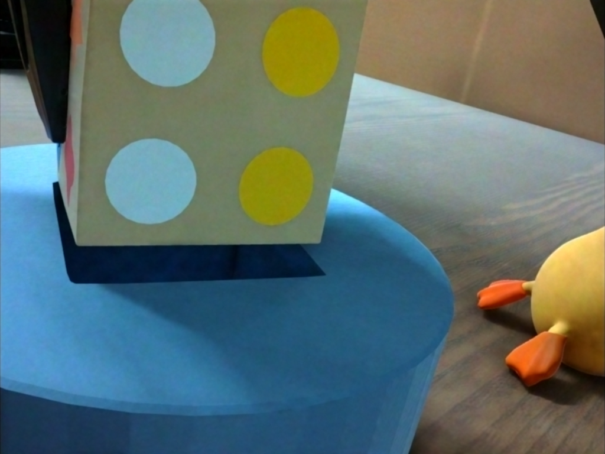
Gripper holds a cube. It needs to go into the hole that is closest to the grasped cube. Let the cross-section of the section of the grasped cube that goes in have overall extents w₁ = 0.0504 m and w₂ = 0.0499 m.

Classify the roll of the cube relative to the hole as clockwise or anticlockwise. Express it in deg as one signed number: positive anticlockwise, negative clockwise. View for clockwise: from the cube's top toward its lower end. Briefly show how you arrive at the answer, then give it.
Across its lower end, its midline runs from [63, 208] to [277, 211]
Matched to the hole, that would run from [63, 207] to [277, 211]
So it's rolled about 1° anticlockwise
Answer: 1
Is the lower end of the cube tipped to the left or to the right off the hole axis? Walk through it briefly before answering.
Lower end at [178, 209]
30 mm back along its center line: [191, 73]
If it were straight, that would be at [195, 75]
The difference has a component of 4.1 px to the left
At about 4.91 px/mm, that's 4.1 / 4.91 = 0.8 mm
Its top leans asin(0.8 / 30) = 2° that way, so its lower end points to the right
Answer: Right
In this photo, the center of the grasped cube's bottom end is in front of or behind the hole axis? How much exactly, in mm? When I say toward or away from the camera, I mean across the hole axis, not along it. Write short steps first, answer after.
Lower end at [178, 209], hole at [180, 225]
Gap along the axis ≈ 2.3 mm
Pushed straight in, it lands at [177, 219]
Its miss has a component of 5.5 px away from the viewer
Scale that way ≈ 1.73 px/mm
Offset = 5.5 / 1.73 = 3.2 mm
Answer: Behind, 3.2 mm
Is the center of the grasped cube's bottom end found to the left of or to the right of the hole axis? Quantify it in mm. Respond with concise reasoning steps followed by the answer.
Lower end at [178, 209], hole at [180, 225]
Gap along the axis ≈ 2.3 mm
Pushed straight in, it lands at [177, 219]
Its miss has a component of 3.4 px to the left
Scale that way ≈ 4.56 px/mm
Offset = 3.4 / 4.56 = 0.7 mm
Answer: Left, 0.7 mm
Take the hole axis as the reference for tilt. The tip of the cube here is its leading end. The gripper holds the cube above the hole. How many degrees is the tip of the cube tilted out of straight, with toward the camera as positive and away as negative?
+4°
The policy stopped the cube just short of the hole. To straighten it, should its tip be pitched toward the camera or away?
Its tip should be pitched away from the camera.
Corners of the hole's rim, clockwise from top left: [51, 180], [249, 188], [330, 277], [67, 285]
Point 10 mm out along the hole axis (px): [185, 182]
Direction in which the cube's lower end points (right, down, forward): [-0.15, 0.94, 0.30]
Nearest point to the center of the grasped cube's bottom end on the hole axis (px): [181, 215]
